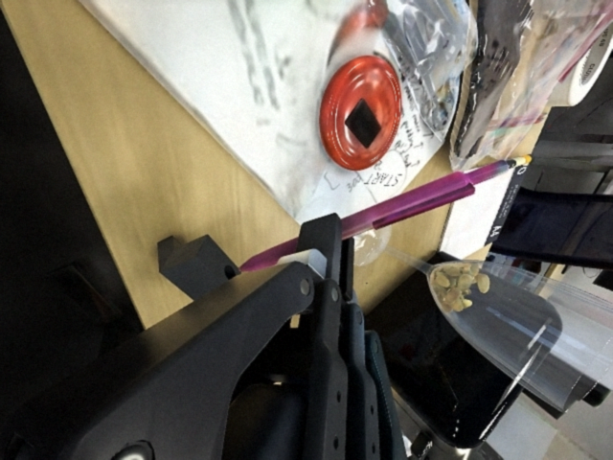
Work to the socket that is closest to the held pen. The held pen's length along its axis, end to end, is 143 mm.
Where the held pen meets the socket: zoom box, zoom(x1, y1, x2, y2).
zoom(180, 220, 290, 330)
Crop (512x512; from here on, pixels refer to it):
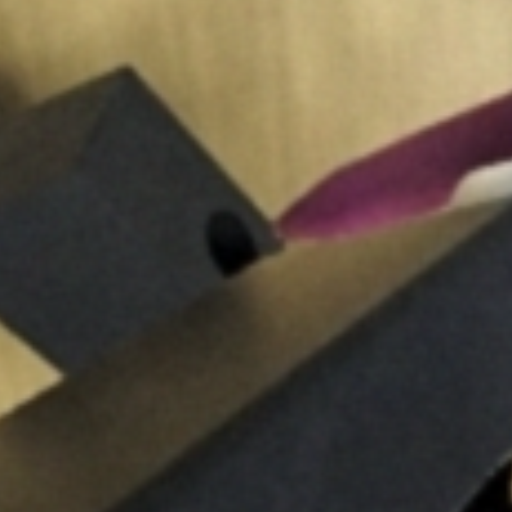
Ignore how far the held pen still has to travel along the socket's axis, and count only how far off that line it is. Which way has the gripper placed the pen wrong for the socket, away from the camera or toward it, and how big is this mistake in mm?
Toward the camera, 8.2 mm.
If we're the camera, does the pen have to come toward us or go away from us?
away from us
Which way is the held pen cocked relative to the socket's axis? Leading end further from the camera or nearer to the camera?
Further
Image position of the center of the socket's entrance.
(232, 247)
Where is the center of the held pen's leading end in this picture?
(277, 230)
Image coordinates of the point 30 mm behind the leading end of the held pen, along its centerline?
(449, 163)
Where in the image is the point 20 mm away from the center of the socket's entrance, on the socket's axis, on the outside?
(348, 201)
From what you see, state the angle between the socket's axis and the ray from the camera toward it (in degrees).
57.3°
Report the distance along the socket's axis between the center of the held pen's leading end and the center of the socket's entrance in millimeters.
12.6 mm
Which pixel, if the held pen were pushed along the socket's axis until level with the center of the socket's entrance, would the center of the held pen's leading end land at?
(201, 260)
